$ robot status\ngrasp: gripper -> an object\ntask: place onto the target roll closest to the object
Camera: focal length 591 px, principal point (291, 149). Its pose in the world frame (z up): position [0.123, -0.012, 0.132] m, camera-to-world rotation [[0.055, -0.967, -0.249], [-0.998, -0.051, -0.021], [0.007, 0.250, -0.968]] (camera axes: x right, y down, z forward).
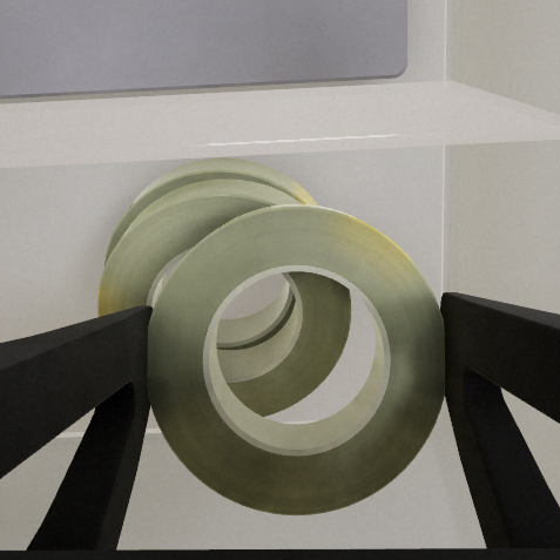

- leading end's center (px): (295, 342)
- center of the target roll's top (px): (224, 315)
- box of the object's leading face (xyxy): [157, 204, 434, 485]
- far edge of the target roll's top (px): (217, 423)
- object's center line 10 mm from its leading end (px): (296, 359)
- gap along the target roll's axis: 10.3 mm
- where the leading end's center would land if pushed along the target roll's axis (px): (295, 314)

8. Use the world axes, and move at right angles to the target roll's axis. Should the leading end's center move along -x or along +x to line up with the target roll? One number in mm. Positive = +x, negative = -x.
-0.9

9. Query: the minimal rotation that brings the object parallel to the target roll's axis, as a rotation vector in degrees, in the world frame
[1, -17, 0]

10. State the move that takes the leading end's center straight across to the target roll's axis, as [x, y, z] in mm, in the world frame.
[-0.9, 14.4, 0.0]

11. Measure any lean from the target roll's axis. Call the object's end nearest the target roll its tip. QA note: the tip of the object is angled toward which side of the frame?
Right

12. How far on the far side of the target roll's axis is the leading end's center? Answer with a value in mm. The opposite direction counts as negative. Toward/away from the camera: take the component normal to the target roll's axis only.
-1.4

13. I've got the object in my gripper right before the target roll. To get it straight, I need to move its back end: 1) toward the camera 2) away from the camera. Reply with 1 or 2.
2
